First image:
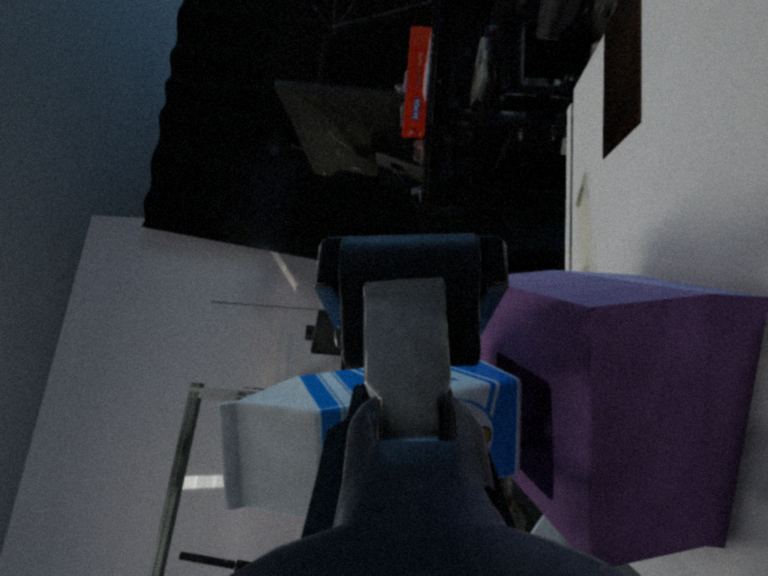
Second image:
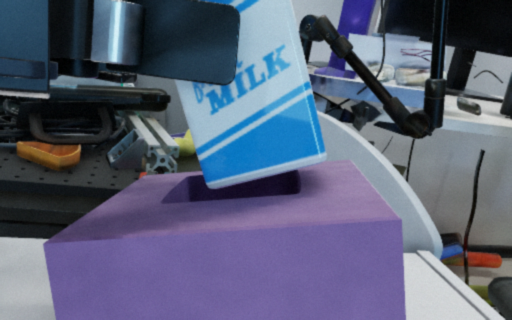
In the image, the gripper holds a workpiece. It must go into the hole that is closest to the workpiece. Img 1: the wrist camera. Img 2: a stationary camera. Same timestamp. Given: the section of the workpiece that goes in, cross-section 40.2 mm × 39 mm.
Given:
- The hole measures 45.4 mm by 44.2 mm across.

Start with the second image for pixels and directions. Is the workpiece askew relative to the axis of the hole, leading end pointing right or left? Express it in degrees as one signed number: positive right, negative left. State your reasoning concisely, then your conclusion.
Leading end at (269, 164)
30 mm back along its center line: (246, 79)
If it were straight, that would be at (261, 76)
The difference has a component of 15.2 px left
At about 2.98 px/mm, that's 15.2 / 2.98 = 5.1 mm
Its rear end leans asin(5.1 / 30) = 10° that way, so its leading end points right
=> 10

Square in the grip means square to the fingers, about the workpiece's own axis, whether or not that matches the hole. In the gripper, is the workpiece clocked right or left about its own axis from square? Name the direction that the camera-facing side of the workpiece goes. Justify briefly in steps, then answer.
Across its leading end, its midline runs from (216, 176) to (323, 150)
Square in the fingers, that would run from (216, 178) to (322, 149)
So it's rolled about 5° left
=> Left

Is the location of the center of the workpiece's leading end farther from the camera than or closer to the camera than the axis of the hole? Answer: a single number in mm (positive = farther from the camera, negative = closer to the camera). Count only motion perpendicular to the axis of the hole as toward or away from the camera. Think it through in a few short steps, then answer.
The second image: leading end at (269, 164), hole at (236, 183)
The first image: leading end at (494, 408), hole at (521, 420)
Let g be the gap along the axis, d the offset away from the second image's camera, and s the offset to the right in the second image
s ≈ 12.2 mm
In the second image it looks 5.5 mm out along the axis: 0.98 g + 0.21 d - 0.01 s = 5.5
In the first image it looks -6.0 mm across the axis (down is positive): 0.93 d - 0.36 s = -6.0
Solving: g = 6.1 mm, d = -1.7 mm
=> -1.7
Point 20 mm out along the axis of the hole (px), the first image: (473, 427)
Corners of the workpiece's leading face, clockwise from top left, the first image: (470, 352), (523, 378), (521, 474), (469, 433)
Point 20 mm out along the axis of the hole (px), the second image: (230, 127)
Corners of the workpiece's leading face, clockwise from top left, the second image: (223, 164), (319, 141), (328, 163), (207, 192)
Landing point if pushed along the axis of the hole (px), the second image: (270, 181)
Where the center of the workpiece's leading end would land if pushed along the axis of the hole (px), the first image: (507, 406)
